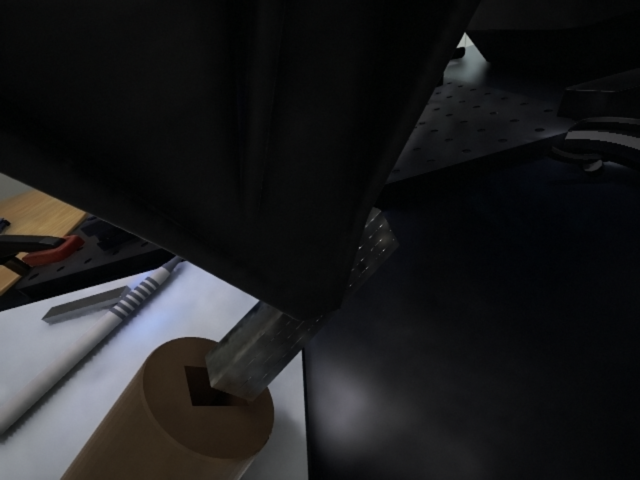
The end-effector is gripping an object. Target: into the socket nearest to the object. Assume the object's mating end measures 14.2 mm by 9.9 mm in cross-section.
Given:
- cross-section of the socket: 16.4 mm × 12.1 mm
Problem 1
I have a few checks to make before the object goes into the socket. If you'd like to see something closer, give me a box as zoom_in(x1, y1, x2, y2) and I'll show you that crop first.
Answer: zoom_in(120, 270, 330, 480)
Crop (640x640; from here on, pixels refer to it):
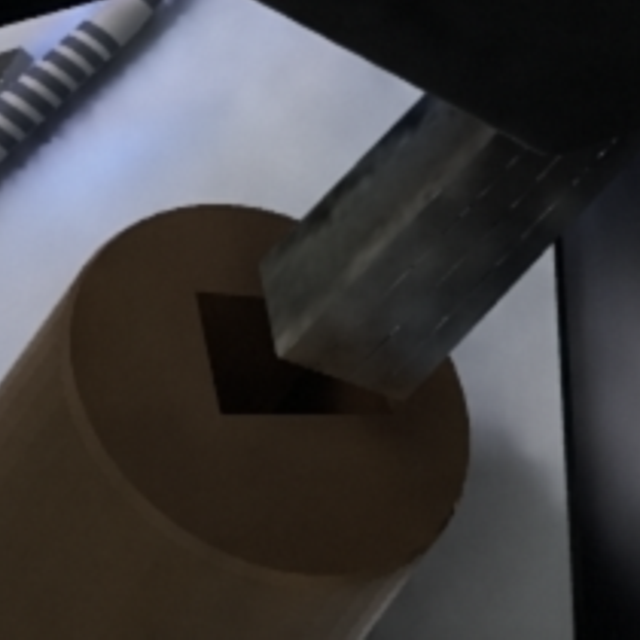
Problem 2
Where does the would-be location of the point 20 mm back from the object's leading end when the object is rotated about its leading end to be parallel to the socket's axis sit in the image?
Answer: (467, 146)
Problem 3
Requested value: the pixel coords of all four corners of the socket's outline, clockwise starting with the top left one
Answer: (194, 291), (353, 306), (392, 414), (217, 417)
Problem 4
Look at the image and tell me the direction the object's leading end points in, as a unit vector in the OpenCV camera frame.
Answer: [-0.70, 0.71, -0.10]
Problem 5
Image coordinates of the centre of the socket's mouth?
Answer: (295, 353)
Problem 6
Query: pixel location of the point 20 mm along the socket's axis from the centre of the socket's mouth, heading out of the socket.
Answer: (429, 169)
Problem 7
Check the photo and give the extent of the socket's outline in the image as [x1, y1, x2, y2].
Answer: [194, 291, 392, 417]
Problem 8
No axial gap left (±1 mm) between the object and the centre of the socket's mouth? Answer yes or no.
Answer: No
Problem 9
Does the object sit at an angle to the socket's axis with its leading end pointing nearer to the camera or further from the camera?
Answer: Nearer
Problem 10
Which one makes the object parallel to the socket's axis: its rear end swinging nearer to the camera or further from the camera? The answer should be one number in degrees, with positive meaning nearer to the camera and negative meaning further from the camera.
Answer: 7
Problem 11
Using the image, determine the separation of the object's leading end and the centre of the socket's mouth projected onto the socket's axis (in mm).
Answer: 4.3 mm
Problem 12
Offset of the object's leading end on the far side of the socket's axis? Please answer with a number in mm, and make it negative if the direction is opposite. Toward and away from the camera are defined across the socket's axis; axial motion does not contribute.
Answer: -1.7
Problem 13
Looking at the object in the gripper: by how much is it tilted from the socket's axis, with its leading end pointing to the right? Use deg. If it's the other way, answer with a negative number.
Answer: -8
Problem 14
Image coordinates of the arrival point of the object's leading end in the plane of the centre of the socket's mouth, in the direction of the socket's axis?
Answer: (300, 375)
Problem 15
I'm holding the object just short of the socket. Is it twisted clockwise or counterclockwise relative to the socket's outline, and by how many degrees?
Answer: Clockwise, 4 degrees.
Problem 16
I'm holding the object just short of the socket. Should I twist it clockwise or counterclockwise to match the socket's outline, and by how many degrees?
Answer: Counterclockwise, 4 degrees.
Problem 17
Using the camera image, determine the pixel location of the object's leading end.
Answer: (329, 335)
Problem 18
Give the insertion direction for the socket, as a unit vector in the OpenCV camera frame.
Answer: [-0.59, 0.81, 0.03]
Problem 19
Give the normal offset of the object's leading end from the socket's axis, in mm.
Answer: 2.2 mm
